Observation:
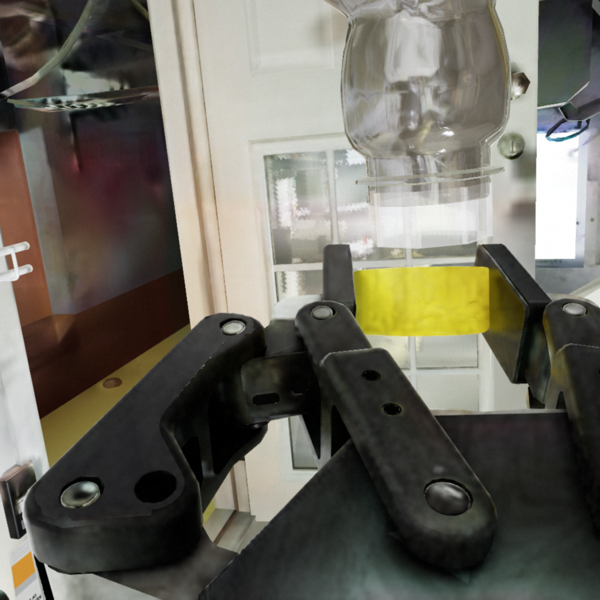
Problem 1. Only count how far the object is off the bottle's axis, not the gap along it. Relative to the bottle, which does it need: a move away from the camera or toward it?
toward

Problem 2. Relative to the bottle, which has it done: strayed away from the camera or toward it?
away

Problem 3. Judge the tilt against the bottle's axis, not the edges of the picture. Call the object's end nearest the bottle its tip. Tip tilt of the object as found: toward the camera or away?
As found, the tip is tilted 14° away from the camera.

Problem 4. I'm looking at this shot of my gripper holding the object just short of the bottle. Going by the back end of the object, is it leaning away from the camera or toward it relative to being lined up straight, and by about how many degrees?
Toward the camera, 14°

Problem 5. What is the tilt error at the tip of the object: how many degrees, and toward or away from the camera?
14° away from the camera

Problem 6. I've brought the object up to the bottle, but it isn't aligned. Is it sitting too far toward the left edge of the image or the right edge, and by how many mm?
The left edge, 3 mm

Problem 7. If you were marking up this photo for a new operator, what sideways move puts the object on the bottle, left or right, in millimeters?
Right, 3 mm

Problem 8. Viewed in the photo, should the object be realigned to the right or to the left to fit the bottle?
Right
